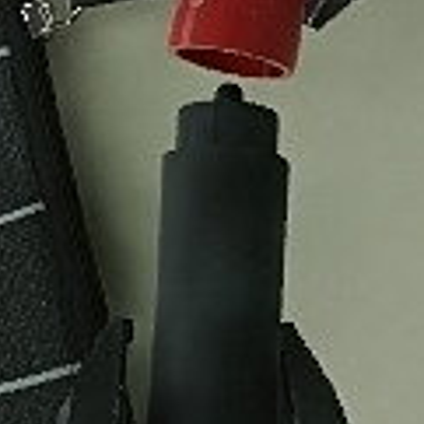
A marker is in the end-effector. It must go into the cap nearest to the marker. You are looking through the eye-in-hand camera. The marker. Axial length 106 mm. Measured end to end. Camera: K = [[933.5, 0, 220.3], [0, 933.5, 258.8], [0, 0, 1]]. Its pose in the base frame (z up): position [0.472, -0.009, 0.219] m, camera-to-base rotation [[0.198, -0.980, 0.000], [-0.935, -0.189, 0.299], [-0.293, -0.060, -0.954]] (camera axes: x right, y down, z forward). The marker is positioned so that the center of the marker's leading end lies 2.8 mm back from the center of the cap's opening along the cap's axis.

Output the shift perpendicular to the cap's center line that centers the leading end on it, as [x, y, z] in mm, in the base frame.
[0.0, 0.5, 0.2]

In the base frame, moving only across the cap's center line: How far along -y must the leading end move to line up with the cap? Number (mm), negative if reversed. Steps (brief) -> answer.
Move right ≈ -0.5 mm, along [0.01, -0.95, -0.33]
Move farther from the camera ≈ 0.0 mm, along [0.02, 0.33, -0.95]
y: -0.5 × -0.95 + 0.0 × 0.33 = 0.5 mm
Final answer: -0.5

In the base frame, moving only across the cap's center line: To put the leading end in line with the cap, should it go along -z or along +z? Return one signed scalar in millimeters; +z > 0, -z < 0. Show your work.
Move right ≈ -0.5 mm, along [0.01, -0.95, -0.33]
Move farther from the camera ≈ 0.0 mm, along [0.02, 0.33, -0.95]
z: -0.5 × -0.33 + 0.0 × -0.95 = 0.2 mm
Final answer: 0.2

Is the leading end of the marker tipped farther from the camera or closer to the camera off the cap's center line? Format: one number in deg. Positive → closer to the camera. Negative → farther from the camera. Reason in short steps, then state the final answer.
If it were straight, the marker would be seen about 80° from end-on
It's seen about 71° from end-on
Its tail end leans 80 - 71 = 9° closer to the camera, so its leading end points farther from the camera
Final answer: -9

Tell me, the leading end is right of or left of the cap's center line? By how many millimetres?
Right, 0.5 mm

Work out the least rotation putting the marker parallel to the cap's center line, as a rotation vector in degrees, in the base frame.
[0, -6, -11]

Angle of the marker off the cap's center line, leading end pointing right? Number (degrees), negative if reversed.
-8

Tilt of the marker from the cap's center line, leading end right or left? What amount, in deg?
Left, 8°

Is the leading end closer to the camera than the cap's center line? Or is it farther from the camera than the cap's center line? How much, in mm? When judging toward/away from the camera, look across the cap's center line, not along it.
Unclear from this view: probably between 9.0 mm closer and 3.0 mm farther. I'd look again from closer, or from another side.
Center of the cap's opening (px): [230, 63]
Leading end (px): [229, 82]
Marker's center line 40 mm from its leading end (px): [215, 350]
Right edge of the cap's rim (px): [284, 74]
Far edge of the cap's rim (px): [228, 73]
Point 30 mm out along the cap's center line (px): [191, 259]
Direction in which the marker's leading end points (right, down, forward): [0.05, -0.99, 0.14]
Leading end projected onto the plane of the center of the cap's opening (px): [233, 64]
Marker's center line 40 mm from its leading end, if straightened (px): [178, 344]
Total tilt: 12°
